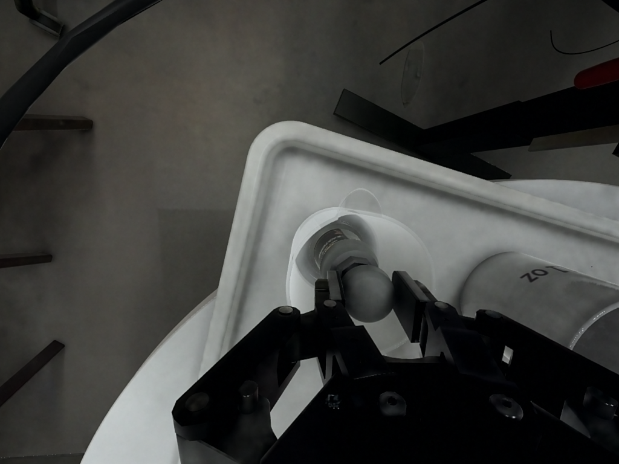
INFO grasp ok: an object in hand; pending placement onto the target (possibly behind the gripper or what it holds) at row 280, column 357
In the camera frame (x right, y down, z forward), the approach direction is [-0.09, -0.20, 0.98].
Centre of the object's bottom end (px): (365, 292)
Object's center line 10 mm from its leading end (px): (369, 297)
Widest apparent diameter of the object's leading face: 55 px
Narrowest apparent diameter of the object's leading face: 54 px
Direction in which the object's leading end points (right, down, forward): [0.00, -0.07, 1.00]
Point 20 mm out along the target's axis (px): (367, 294)
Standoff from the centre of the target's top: 5.1 mm
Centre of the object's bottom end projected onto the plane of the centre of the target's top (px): (363, 288)
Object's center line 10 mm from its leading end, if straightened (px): (370, 299)
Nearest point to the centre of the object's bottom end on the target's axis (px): (360, 283)
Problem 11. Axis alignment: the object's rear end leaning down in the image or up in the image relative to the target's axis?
Up
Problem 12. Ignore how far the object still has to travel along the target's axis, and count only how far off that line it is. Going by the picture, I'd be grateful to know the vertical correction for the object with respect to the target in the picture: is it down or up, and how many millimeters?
Up, 5.1 mm
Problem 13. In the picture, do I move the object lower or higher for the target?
Move it higher in the picture.
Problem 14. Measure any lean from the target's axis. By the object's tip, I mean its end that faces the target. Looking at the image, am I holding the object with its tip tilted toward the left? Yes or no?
No
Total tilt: 9°
